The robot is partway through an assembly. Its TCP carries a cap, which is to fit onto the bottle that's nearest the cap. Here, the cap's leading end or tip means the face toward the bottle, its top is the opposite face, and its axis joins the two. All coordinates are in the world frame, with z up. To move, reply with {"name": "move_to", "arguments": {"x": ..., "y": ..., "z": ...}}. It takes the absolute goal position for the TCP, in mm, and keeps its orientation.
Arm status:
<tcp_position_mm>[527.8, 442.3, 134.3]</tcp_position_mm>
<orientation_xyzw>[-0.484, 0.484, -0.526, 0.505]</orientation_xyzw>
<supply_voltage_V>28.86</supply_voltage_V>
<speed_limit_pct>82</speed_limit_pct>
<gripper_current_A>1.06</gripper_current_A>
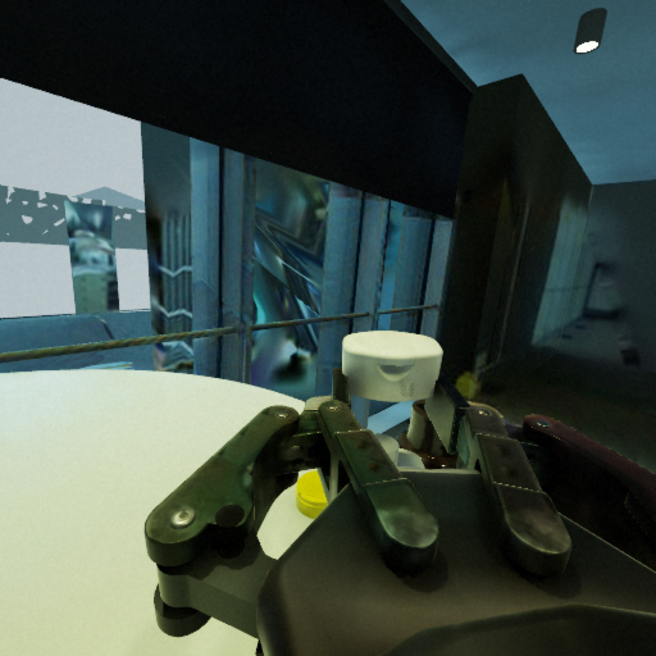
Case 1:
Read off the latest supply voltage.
28.86 V

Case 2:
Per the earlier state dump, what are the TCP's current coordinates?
[527.8, 442.3, 134.3]
